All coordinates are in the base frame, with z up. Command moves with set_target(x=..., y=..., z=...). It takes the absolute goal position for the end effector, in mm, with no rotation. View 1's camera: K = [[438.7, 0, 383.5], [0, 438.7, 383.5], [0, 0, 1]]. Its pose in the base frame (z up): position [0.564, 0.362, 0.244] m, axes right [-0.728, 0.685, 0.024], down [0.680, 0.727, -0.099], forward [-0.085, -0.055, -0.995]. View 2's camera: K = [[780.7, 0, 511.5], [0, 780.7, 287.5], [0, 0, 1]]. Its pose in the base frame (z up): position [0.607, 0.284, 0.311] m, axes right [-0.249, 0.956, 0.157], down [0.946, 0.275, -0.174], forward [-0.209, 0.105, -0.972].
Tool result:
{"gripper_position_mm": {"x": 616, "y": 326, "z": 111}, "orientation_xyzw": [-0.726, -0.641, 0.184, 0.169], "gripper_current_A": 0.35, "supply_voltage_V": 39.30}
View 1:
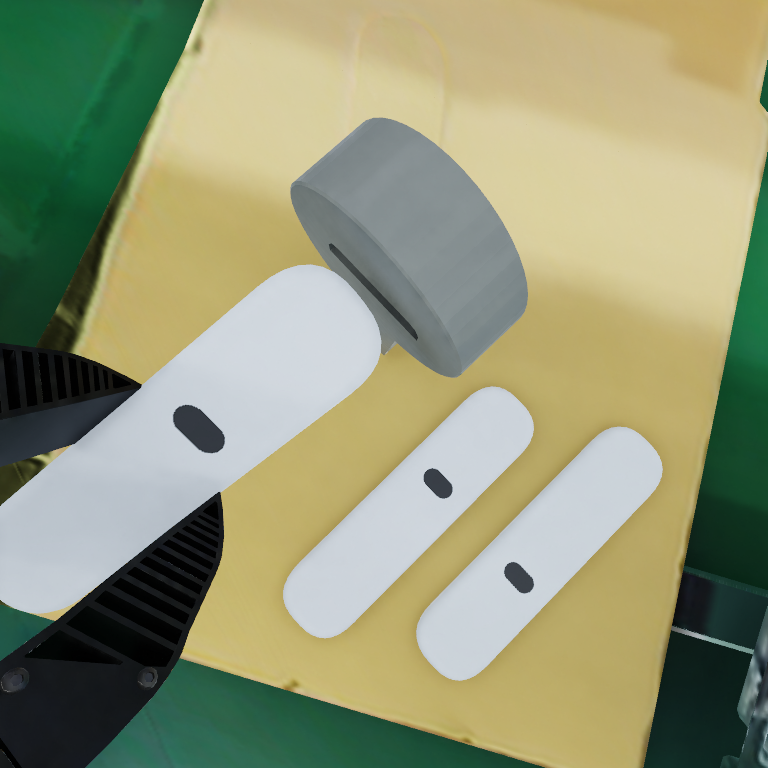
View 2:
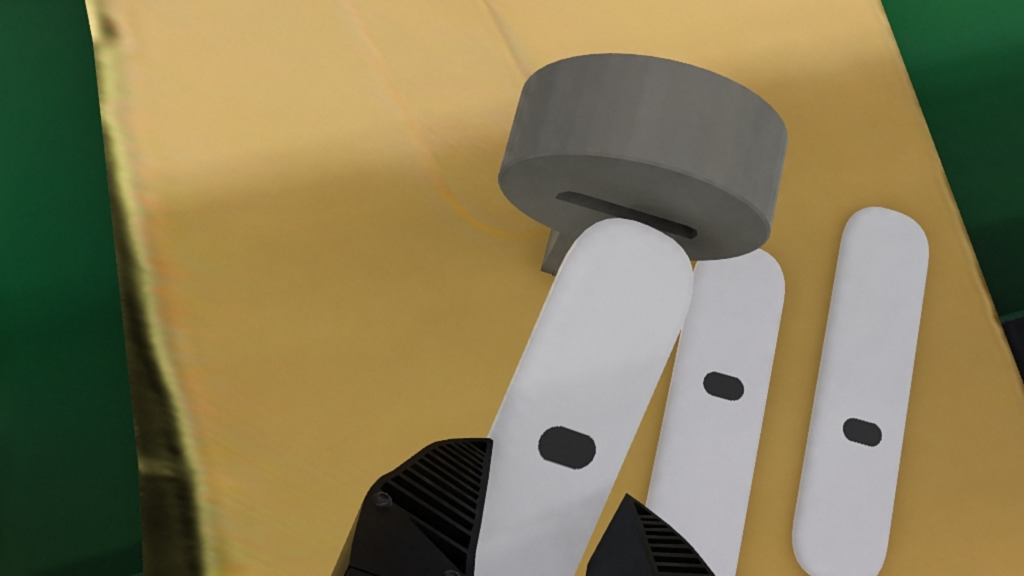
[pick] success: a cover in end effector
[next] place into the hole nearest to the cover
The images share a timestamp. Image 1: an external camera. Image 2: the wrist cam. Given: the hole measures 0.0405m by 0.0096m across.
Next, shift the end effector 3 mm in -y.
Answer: set_target(x=616, y=323, z=111)
